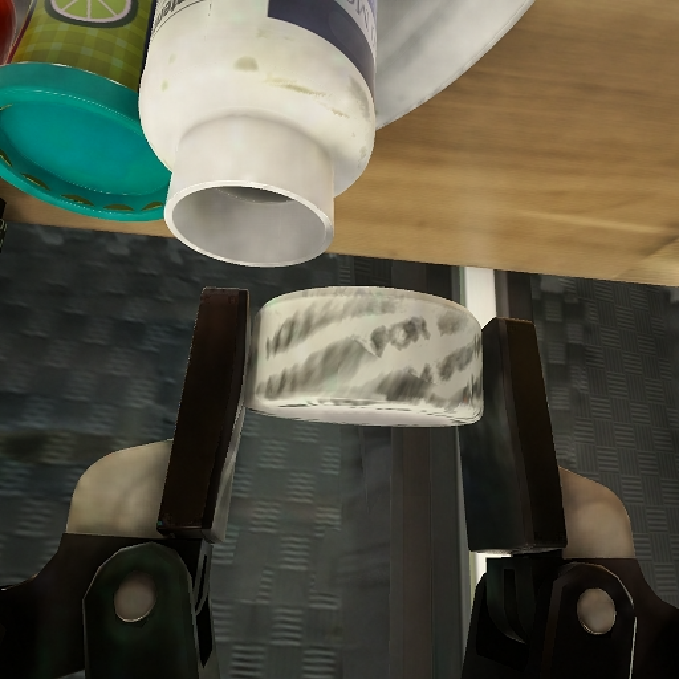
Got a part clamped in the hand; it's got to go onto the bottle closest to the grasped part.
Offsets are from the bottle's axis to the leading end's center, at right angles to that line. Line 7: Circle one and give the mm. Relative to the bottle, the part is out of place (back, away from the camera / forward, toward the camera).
Forward, toward the camera, 2.3 mm

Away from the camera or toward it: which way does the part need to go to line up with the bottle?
away

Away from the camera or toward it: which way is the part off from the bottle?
toward

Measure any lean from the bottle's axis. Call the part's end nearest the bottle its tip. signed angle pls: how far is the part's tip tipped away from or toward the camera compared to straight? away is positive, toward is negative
-3°

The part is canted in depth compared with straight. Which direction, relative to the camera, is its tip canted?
Toward the camera

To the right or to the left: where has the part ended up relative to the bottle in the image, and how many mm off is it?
To the right, 22.0 mm
